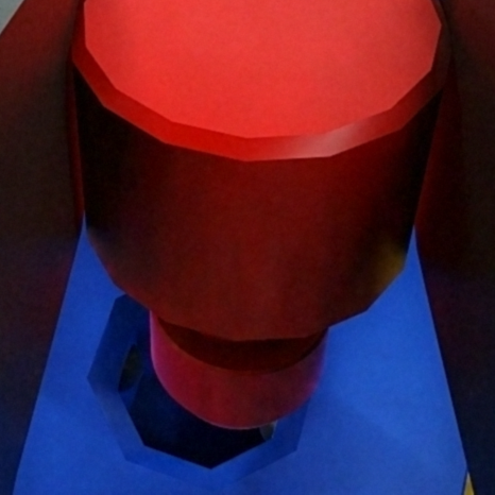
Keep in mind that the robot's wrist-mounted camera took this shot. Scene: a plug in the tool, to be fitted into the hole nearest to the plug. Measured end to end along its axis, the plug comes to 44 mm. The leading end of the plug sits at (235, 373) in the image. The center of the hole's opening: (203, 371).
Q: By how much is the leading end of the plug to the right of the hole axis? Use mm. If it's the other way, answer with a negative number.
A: +3.1
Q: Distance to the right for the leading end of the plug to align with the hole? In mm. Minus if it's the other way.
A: -3.1
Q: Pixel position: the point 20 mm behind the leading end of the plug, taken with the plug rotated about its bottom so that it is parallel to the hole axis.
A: (245, 298)
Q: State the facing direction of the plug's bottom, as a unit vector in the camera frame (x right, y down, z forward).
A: [0.06, 0.74, 0.67]
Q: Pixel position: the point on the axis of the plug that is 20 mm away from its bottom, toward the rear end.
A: (243, 238)
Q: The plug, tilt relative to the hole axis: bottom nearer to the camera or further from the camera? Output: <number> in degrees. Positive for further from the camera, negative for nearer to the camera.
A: -16
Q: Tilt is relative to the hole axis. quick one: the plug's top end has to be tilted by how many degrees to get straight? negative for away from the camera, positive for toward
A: +16°
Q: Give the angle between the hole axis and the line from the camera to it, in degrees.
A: 17
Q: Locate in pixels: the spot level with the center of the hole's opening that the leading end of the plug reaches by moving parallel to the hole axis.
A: (232, 394)
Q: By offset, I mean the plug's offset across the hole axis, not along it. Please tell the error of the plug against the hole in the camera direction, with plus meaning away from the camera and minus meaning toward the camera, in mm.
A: -2.0 mm
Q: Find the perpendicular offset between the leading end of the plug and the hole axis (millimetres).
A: 3.7
